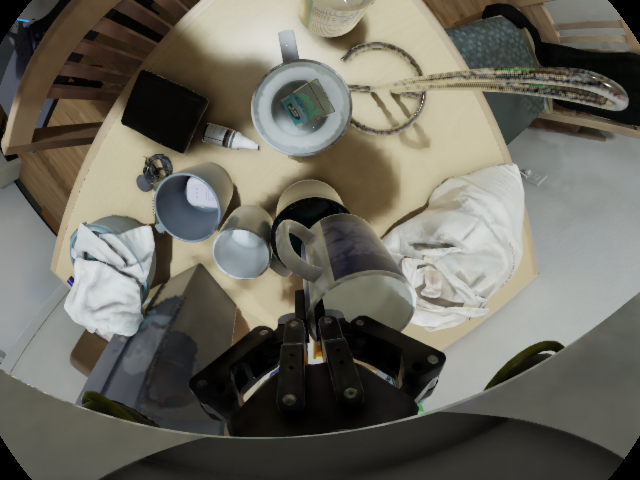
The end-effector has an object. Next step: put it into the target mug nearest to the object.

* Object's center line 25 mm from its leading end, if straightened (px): (344, 263)
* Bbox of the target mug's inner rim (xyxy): [273, 202, 354, 272]
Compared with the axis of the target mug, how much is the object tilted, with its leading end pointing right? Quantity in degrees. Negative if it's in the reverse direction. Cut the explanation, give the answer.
-1.3
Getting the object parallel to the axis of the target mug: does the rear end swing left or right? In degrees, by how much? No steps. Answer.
1.3° left
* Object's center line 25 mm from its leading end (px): (344, 263)
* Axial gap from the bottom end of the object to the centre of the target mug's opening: 53.2 mm
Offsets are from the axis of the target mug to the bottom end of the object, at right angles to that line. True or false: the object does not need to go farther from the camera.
False
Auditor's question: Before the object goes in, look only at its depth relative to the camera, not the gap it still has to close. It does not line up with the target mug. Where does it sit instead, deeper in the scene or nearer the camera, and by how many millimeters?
Nearer the camera, 12.9 mm
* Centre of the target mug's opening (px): (314, 239)
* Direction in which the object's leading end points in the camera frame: [-0.11, -0.47, 0.88]
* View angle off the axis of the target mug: 28.9°
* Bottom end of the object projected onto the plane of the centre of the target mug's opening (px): (332, 225)
